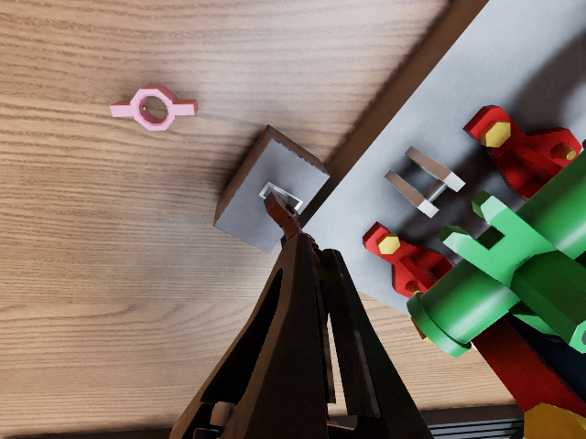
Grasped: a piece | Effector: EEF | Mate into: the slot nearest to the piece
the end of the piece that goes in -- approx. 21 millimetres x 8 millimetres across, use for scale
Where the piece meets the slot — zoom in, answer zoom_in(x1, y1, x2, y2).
zoom_in(220, 170, 330, 280)
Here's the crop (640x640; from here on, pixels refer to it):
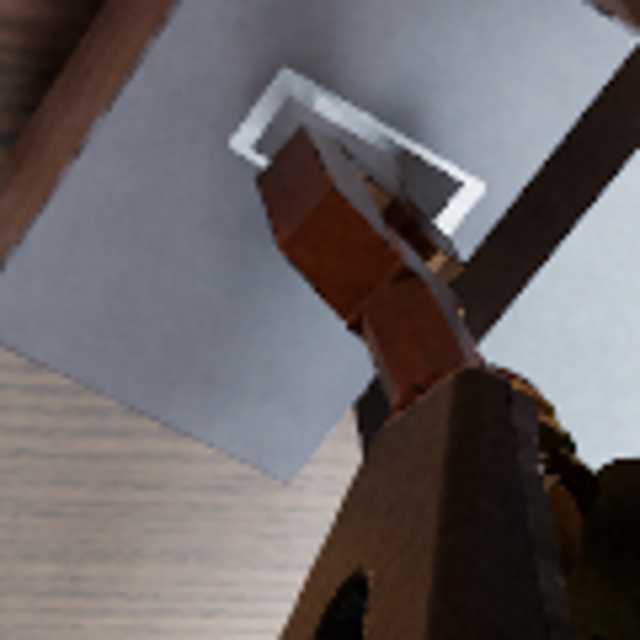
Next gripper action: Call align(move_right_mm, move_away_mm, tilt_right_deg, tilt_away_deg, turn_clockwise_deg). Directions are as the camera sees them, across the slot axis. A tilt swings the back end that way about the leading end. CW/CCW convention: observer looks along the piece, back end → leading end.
align(2.0, -2.2, -5, 6, -8)
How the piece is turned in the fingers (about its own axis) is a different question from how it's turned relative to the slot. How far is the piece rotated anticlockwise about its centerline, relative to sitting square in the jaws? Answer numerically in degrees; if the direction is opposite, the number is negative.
-14.7
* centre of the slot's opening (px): (359, 166)
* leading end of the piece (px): (346, 194)
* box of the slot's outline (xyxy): [249, 82, 466, 245]
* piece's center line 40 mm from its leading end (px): (423, 354)
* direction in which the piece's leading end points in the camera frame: [-0.21, -0.39, 0.90]
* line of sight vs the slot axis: 27.0 degrees
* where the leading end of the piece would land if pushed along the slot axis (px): (345, 188)
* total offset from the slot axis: 3 mm
